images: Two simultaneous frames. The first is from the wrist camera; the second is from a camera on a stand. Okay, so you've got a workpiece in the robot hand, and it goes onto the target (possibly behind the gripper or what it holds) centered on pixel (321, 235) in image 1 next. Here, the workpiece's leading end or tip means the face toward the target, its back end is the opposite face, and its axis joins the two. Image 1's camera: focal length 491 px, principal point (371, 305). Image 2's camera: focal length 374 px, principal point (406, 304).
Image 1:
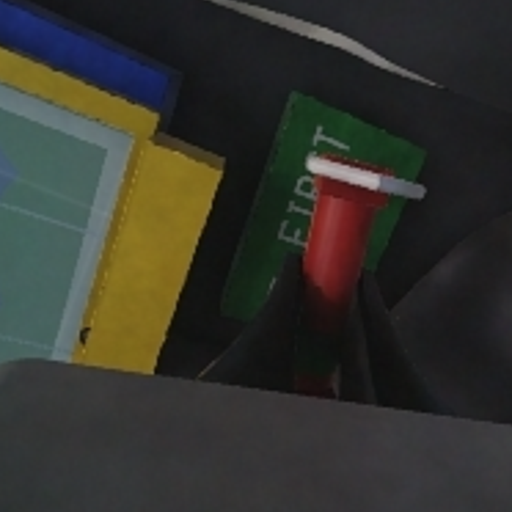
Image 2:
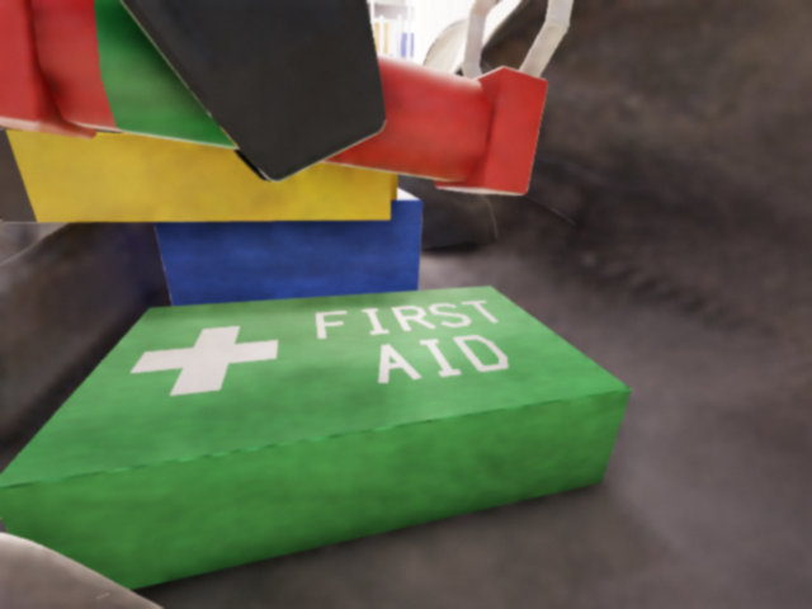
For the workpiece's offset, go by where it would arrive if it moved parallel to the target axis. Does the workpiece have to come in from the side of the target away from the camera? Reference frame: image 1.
Yes

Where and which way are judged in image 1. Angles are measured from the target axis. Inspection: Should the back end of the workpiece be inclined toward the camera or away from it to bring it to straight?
The back end should be inclined 9° away from the camera.

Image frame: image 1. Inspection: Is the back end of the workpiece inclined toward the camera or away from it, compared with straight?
The back end is inclined 9° toward the camera.

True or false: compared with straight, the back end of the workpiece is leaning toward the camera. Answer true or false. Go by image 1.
true

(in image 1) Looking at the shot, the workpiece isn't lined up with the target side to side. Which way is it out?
Left

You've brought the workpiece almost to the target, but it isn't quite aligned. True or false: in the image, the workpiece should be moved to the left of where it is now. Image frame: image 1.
False

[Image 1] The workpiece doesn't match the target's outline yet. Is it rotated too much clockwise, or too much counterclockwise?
It's rotated too much counterclockwise.
